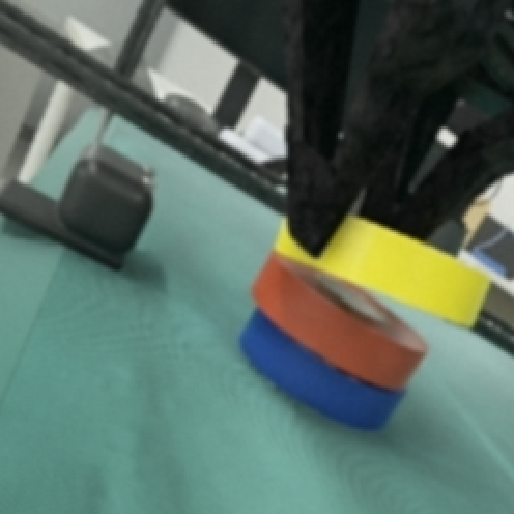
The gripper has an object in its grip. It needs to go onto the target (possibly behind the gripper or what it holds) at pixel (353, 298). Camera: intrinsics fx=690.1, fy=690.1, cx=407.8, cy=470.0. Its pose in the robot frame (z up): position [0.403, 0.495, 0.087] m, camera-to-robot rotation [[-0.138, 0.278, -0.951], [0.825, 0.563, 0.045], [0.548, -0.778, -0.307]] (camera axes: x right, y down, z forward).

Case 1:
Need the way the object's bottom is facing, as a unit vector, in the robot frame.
[0.08, 0.23, -0.97]
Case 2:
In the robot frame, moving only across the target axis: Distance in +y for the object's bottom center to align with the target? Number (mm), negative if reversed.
-9.4
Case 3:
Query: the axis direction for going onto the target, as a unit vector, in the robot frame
[0.00, 0.00, -1.00]
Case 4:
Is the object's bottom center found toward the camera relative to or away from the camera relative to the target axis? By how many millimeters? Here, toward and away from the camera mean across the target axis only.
Can't tell exactly from this view: probably between 37.0 mm toward and 13.0 mm toward. A closer look or another angle would help.
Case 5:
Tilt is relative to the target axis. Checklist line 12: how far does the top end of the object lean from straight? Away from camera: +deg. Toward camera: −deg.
6.6°
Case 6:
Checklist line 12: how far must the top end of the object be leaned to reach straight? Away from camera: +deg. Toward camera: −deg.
-6.6°
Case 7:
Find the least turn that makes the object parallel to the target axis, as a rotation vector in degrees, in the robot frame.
[-13, 5, 0]
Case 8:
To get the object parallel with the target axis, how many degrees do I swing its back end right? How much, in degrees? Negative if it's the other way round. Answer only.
+12.2
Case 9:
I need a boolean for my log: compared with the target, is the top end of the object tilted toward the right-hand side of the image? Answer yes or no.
no
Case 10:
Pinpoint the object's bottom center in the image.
(375, 290)
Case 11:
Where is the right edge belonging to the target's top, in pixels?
(430, 349)
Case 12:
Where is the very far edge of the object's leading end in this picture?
(376, 289)
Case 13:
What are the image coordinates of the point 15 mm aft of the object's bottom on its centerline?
(389, 250)
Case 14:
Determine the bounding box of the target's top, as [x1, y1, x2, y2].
[272, 245, 429, 351]
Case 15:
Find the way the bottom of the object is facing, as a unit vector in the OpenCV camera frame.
[-0.36, 0.91, 0.23]
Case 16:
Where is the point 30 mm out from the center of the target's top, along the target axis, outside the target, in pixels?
(393, 234)
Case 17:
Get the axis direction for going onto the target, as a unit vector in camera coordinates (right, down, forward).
[-0.55, 0.78, 0.31]
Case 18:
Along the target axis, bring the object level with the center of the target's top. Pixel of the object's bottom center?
(358, 316)
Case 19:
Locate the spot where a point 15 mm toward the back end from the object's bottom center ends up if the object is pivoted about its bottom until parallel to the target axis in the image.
(397, 254)
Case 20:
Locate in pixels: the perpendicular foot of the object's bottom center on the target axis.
(368, 274)
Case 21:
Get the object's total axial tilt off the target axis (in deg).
13.9 deg
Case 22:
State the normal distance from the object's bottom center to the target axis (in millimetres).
29.7 mm
